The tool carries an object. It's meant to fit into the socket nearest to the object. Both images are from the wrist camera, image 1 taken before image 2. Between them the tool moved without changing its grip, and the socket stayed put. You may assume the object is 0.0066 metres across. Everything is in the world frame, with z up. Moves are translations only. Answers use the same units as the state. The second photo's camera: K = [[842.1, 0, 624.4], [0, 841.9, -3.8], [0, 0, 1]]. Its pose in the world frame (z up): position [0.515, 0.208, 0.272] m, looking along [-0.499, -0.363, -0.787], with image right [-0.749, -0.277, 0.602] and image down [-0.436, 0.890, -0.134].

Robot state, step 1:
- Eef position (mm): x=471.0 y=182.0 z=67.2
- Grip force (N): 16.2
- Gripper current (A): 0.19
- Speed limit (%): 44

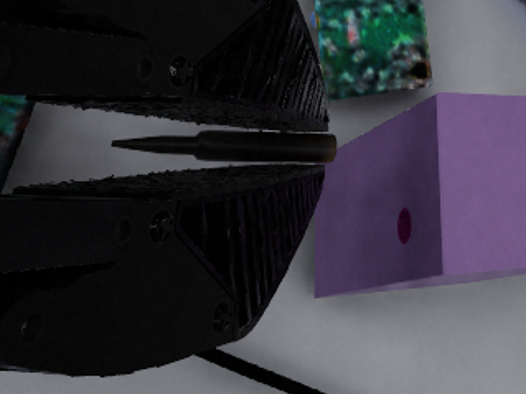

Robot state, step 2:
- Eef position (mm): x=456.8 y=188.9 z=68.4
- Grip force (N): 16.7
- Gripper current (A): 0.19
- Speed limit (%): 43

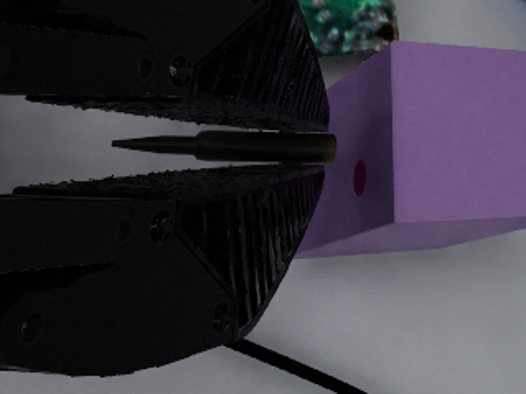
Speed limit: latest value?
43%
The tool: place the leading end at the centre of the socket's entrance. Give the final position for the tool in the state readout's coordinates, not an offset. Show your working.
Now at x=456.8 y=188.9 z=68.4
Move by x=-7.5 y=4.5 z=3.7
x: 456.8 - 7.5 = 449.3
y: 188.9 + 4.5 = 193.4
z: 68.4 + 3.7 = 72.1
Answer: x=449.3 y=193.4 z=72.1
